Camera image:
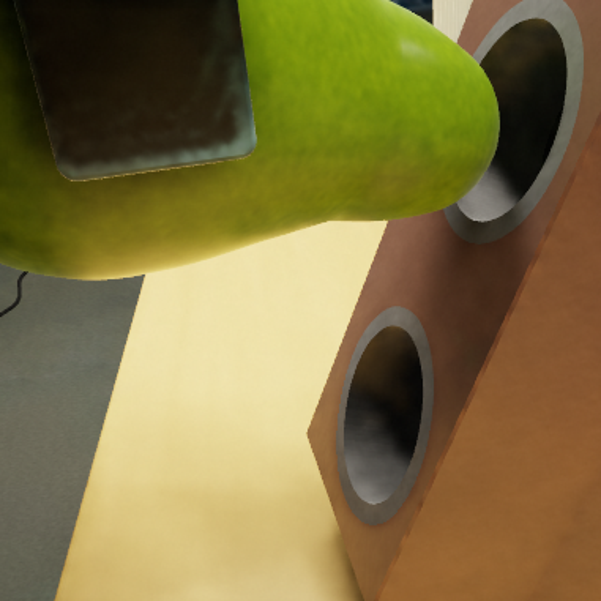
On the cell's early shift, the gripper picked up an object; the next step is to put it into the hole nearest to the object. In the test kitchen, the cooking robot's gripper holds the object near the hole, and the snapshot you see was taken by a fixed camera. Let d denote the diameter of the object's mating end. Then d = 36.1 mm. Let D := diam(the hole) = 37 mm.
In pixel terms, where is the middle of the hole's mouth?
[502, 121]
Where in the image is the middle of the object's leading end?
[483, 142]
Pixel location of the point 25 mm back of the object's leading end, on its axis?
[355, 112]
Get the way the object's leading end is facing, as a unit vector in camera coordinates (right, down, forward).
[0.89, 0.12, 0.43]
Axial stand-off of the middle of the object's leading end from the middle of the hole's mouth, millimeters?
2.3 mm
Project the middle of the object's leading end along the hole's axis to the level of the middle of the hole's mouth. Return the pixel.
[493, 146]
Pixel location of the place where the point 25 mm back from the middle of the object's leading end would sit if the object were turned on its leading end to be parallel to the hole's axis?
[357, 103]
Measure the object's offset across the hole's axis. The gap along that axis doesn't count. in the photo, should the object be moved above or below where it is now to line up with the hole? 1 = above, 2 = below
1
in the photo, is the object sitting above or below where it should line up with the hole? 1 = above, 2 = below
2
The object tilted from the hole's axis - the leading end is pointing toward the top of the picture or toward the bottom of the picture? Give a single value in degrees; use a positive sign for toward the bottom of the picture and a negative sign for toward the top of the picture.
-3
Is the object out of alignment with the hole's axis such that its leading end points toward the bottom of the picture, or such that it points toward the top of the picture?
up
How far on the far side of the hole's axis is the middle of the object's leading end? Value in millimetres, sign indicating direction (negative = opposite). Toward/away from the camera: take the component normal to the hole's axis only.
0.2
